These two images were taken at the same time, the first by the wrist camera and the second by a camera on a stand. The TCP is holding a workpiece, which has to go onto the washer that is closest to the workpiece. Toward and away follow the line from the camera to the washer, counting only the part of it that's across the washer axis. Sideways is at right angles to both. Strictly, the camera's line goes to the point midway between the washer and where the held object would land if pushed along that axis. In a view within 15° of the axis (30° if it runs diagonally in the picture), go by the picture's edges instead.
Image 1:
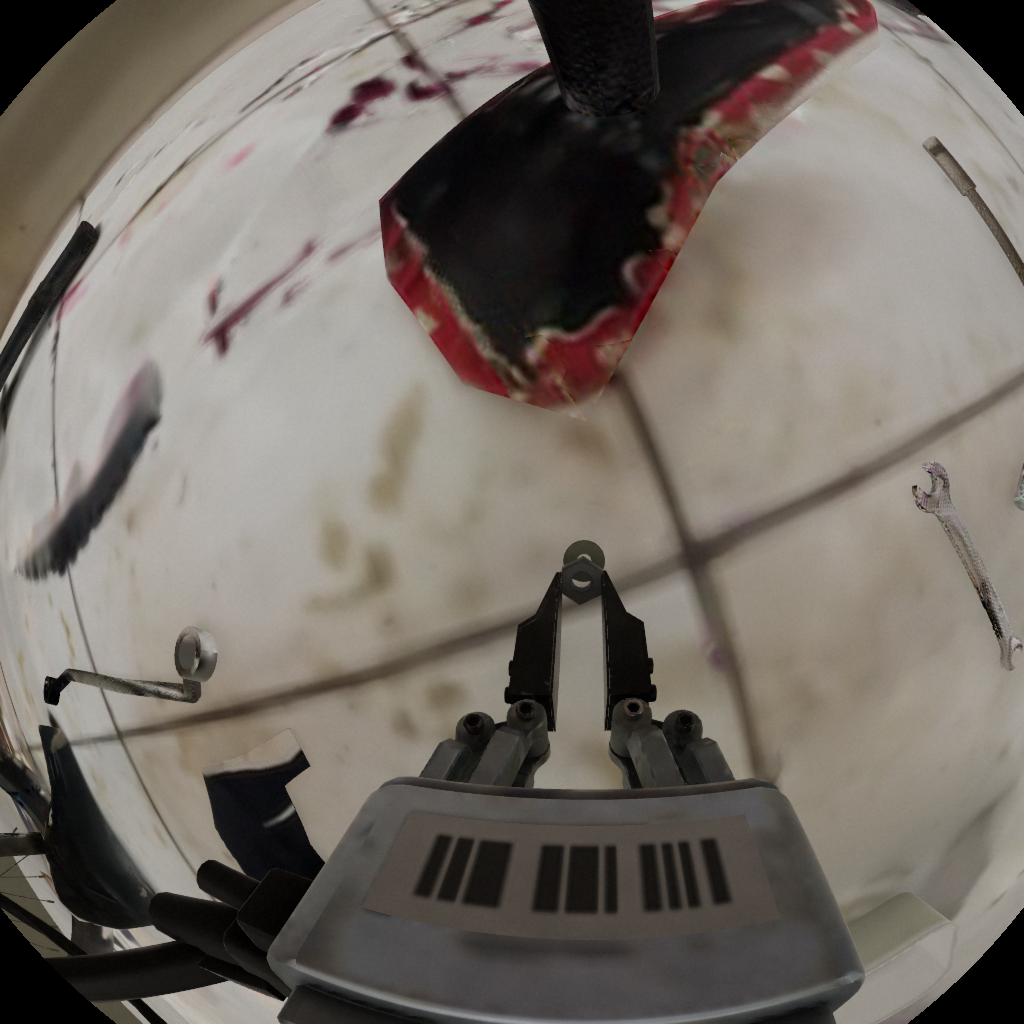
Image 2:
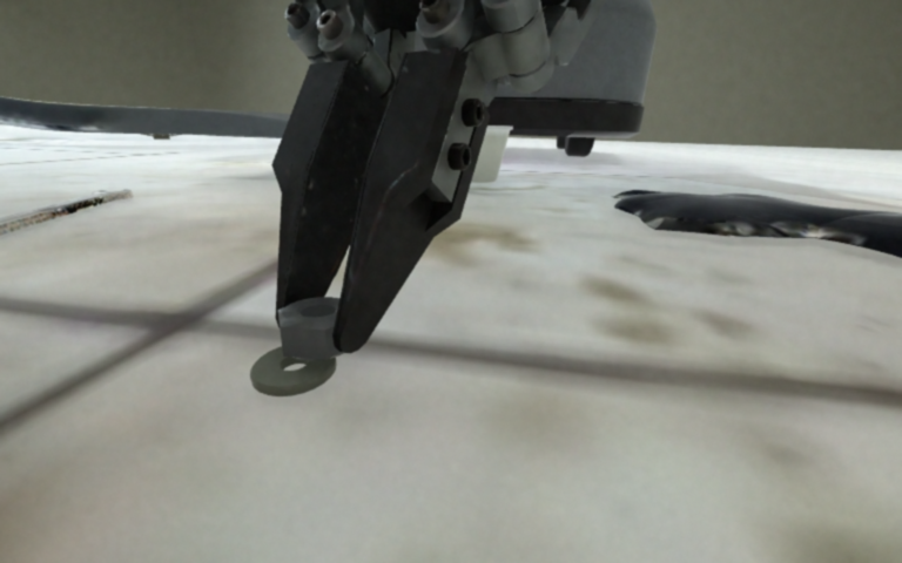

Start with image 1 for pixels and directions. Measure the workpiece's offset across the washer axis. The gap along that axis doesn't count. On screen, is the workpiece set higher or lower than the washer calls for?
lower
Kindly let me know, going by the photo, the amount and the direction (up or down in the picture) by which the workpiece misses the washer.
Down, 6.3 mm
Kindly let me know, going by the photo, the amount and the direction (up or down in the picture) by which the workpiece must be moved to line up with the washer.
Up, 6.3 mm
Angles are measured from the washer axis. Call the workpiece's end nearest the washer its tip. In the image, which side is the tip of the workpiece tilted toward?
Left
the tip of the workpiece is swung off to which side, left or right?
left
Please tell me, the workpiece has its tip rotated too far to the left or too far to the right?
Too far to the left.
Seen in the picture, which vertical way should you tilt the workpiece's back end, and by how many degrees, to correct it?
Up, 3.8°
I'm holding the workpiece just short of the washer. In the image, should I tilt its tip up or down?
Down
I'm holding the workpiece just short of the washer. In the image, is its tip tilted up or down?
Up
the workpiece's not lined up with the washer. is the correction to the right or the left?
to the right
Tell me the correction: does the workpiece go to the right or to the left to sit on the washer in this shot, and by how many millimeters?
To the right, 0.8 millimeters
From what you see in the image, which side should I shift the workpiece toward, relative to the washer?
The right
